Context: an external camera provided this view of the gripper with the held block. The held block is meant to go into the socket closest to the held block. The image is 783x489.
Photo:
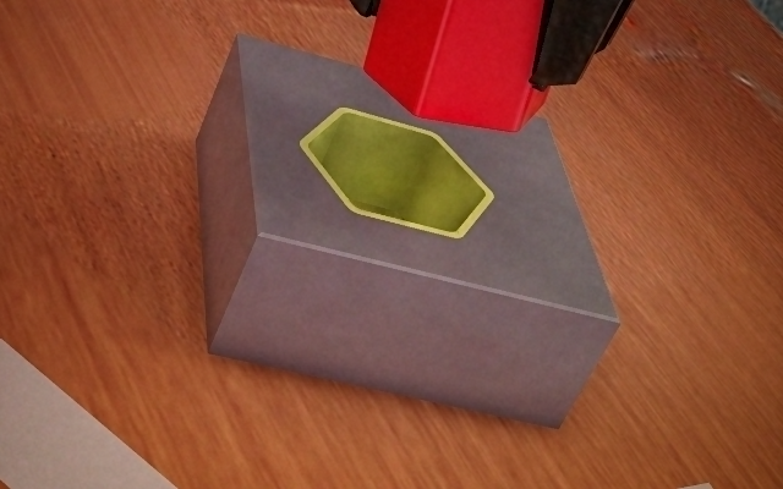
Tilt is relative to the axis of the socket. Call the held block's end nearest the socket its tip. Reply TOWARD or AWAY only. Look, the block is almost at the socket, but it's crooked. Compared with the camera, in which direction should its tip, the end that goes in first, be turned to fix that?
AWAY

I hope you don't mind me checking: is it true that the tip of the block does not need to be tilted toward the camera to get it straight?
Yes

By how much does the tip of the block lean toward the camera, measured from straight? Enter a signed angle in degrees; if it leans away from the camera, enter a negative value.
2.2°

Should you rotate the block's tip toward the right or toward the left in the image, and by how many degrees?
Toward the left, 8.3°

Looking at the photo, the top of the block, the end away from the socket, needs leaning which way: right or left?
right

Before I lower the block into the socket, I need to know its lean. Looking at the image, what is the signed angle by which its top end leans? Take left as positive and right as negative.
8.3°

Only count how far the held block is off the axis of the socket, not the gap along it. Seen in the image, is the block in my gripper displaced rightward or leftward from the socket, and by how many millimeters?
Rightward, 3.5 mm

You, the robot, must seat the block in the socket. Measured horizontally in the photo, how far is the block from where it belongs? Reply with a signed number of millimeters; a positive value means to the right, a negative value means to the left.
+3.5 mm

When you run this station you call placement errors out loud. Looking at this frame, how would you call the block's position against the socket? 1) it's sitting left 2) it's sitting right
2

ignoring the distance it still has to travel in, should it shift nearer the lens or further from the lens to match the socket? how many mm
nearer the lens, 3.0 mm

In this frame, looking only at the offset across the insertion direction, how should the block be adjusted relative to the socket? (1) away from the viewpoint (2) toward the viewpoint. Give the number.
2

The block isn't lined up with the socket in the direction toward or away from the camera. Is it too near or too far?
Too far
